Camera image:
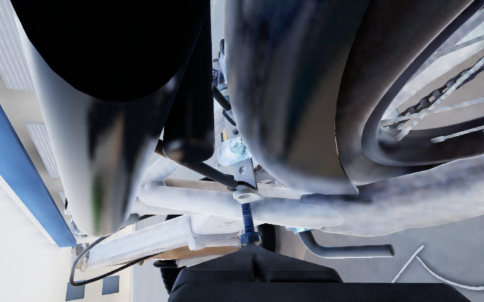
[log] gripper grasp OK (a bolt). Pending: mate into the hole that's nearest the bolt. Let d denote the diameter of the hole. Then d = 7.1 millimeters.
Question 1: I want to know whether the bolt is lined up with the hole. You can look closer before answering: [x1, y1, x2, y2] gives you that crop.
[210, 180, 310, 280]
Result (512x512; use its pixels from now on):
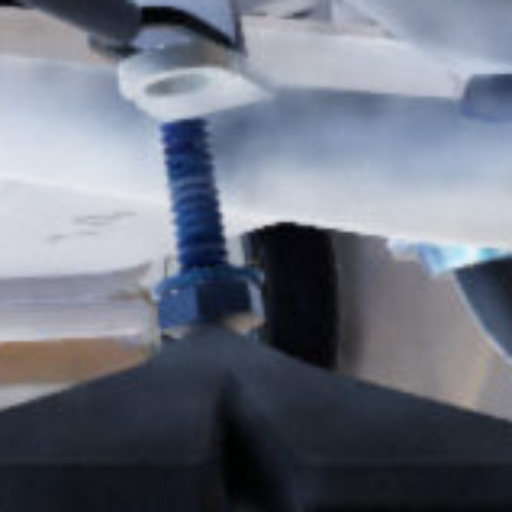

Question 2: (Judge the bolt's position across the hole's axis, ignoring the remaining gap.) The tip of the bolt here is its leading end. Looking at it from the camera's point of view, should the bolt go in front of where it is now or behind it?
front

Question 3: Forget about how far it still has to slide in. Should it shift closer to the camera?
Yes

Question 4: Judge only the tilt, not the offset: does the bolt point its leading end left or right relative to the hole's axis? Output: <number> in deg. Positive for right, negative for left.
0

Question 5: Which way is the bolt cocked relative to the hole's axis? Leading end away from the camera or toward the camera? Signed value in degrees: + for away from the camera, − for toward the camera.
4
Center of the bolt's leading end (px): (183, 127)
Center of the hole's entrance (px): (177, 85)
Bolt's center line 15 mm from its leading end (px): (203, 262)
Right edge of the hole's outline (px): (210, 80)
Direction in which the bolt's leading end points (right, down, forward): [-0.14, -0.85, 0.51]
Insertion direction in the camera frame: [-0.14, -0.89, 0.44]
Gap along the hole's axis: 3 mm
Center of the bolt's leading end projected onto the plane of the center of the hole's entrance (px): (179, 104)
